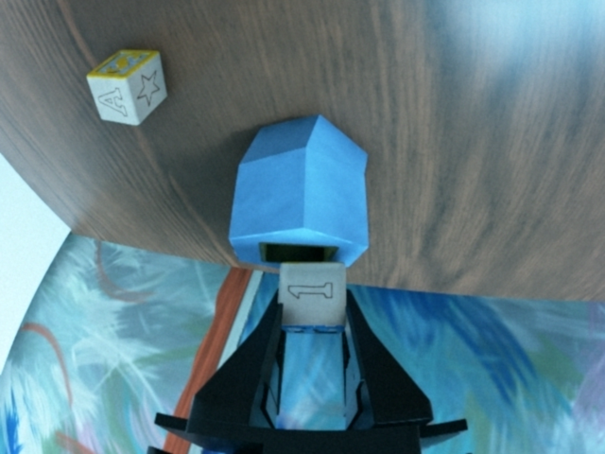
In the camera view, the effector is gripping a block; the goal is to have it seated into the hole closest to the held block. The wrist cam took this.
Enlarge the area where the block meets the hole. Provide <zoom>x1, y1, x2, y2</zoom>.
<zoom>230, 190, 420, 380</zoom>
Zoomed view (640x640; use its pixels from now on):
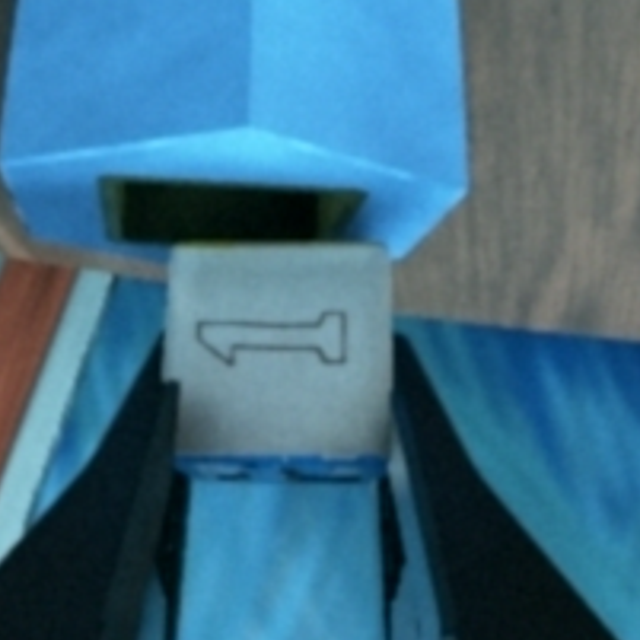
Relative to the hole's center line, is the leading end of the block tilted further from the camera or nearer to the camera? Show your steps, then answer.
If it were straight, the block would be seen about 77° from end-on
It's seen about 73° from end-on
Its tail end leans 77 - 73 = 4° nearer to the camera, so its leading end points further from the camera
Answer: further
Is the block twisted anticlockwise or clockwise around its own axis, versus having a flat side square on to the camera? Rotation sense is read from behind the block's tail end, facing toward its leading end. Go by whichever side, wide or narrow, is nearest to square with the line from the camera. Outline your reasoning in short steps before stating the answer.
Across its leading end, its midline runs from (187, 273) to (388, 272)
Square to the camera, that would run from (186, 270) to (388, 274)
So it's rolled about 5° anticlockwise
Answer: anticlockwise
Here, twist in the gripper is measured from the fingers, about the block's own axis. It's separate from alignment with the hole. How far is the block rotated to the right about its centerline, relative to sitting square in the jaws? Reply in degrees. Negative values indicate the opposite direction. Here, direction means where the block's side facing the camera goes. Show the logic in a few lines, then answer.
Across its leading end, its midline runs from (187, 273) to (388, 272)
Square in the fingers, that would run from (186, 270) to (388, 274)
So it's rolled about 5° to the left
Answer: -5
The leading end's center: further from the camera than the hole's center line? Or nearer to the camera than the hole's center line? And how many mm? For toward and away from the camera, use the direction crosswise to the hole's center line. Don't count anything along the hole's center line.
further, 8.1 mm
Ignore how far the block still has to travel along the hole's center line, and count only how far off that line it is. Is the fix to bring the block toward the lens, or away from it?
Toward the lens, 8.1 mm.
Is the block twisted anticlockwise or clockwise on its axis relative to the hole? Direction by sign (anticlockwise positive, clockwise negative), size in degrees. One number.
12
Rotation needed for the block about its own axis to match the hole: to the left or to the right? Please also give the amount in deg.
right, 12°
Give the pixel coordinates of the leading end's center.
(287, 273)
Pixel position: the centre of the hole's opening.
(225, 219)
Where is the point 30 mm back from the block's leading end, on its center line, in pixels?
(282, 471)
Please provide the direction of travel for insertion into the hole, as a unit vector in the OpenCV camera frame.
[0.03, -0.93, 0.37]
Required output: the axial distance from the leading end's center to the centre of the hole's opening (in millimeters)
5.8 mm
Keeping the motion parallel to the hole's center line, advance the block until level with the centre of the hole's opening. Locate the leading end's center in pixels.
(288, 236)
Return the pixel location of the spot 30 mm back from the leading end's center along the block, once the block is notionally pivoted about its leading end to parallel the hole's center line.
(282, 472)
